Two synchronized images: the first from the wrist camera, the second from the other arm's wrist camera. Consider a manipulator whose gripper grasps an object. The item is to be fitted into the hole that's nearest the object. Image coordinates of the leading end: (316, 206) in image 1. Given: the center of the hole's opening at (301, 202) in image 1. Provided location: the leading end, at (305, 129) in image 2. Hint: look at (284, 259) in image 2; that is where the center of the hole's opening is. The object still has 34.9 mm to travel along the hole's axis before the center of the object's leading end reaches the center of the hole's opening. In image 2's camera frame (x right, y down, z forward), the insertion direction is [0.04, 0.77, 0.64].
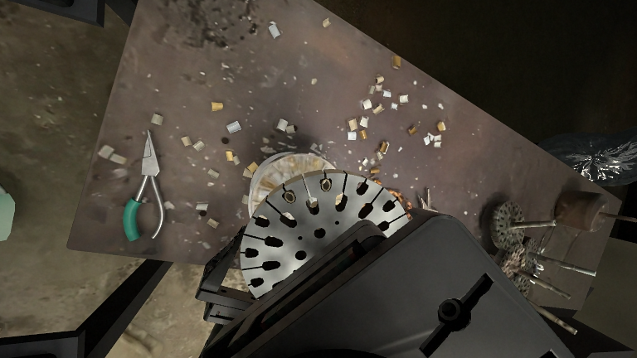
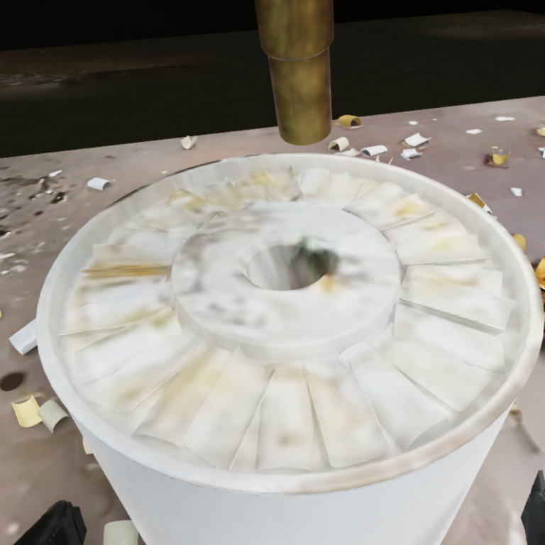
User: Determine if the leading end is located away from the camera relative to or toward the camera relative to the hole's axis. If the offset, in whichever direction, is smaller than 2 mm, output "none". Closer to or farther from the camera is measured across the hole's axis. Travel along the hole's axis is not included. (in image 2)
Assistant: away
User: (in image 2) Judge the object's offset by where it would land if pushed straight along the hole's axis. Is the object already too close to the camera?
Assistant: No
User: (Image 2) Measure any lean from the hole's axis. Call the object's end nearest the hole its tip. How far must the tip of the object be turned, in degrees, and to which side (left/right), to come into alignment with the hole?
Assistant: 5 degrees, left
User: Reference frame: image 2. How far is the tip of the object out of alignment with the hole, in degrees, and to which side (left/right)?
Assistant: 5 degrees, right
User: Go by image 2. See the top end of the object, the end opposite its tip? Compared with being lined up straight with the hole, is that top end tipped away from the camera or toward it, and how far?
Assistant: Toward the camera, 12 degrees.
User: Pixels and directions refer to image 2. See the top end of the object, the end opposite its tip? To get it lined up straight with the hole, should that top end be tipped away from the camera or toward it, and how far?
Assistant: Away from the camera, 12 degrees.
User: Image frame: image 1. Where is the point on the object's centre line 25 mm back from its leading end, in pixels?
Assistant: (318, 216)
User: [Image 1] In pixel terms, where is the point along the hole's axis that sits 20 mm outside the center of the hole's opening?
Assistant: (305, 206)
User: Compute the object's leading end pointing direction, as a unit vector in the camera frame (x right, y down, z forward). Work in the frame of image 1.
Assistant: [-0.13, -0.27, 0.95]
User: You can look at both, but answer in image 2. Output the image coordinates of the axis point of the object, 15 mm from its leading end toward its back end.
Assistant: (300, 72)
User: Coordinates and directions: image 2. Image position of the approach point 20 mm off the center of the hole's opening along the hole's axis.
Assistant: (282, 198)
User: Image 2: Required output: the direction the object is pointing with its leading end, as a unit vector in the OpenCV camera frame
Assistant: [0.13, 0.61, 0.78]
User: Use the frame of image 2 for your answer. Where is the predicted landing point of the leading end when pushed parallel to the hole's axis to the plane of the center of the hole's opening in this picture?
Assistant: (304, 243)
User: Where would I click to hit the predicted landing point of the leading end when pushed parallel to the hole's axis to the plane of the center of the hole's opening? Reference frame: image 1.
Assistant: (308, 199)
